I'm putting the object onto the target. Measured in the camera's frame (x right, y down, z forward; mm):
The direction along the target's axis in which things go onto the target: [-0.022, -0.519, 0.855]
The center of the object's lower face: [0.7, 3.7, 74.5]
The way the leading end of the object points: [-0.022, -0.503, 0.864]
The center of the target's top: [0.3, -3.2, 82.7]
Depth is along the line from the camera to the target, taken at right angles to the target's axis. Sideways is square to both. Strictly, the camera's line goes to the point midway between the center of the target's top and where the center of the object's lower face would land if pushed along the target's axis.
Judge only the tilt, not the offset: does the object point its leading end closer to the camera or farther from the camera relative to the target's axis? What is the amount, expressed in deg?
1° farther
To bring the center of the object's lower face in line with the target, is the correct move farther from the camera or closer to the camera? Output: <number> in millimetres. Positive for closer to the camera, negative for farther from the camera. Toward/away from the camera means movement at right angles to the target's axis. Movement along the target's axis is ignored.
1.6
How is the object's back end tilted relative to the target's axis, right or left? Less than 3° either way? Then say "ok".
ok
